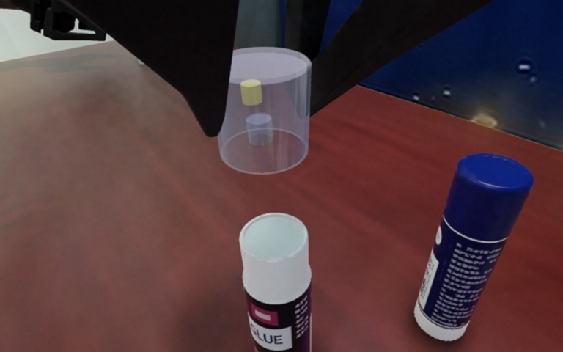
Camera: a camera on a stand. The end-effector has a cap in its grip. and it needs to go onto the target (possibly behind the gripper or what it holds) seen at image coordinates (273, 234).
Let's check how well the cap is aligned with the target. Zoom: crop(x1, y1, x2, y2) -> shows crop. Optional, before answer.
crop(110, 0, 440, 330)
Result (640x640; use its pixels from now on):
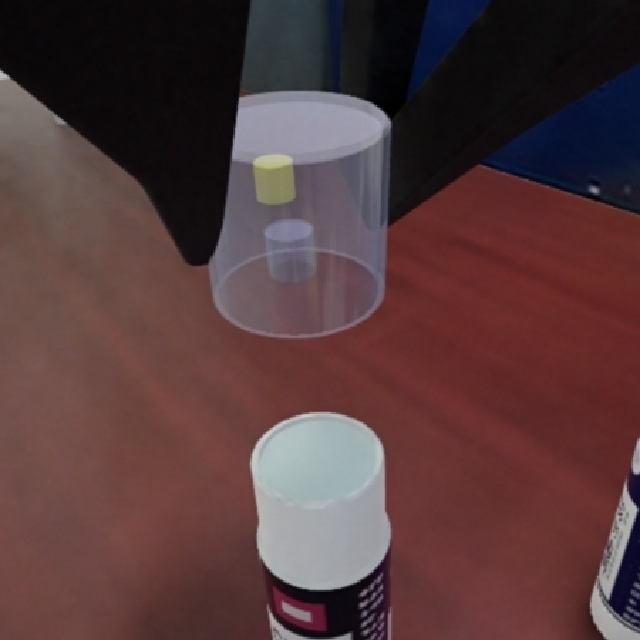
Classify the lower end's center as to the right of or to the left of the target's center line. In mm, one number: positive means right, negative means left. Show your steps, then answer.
Lower end at [299, 288], target at [317, 455]
Gap along the axis ≈ 30.0 mm
Pushed straight on, it lands at [312, 439]
Its miss has a component of 3.6 px left
Scale that way ≈ 5.89 px/mm
Offset = 3.6 / 5.89 = 0.6 mm
Answer: -0.6
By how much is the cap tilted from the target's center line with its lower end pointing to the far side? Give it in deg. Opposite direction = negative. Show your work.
Lower end at [299, 288]
20 mm back along its center line: [292, 156]
If it were straight, that would be at [287, 154]
The difference has a component of 1.6 px to the near side
At about 2.62 px/mm, that's 1.6 / 2.62 = 0.6 mm
Its top leans asin(0.6 / 20) = 2° that way, so its lower end points to the far side
Answer: 2
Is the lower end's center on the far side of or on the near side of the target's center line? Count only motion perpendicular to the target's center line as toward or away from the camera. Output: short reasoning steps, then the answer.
Lower end at [299, 288], target at [317, 455]
Gap along the axis ≈ 30.0 mm
Pushed straight on, it lands at [312, 439]
Its miss has a component of 16.5 px to the far side
Scale that way ≈ 4.12 px/mm
Offset = 16.5 / 4.12 = 4.0 mm
Answer: far side
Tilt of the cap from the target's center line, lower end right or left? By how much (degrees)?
2 deg left
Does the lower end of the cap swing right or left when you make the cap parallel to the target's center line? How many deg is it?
2 deg right
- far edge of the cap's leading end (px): [296, 247]
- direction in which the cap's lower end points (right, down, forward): [0.02, 0.80, 0.59]
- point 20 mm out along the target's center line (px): [309, 359]
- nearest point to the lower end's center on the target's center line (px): [304, 302]
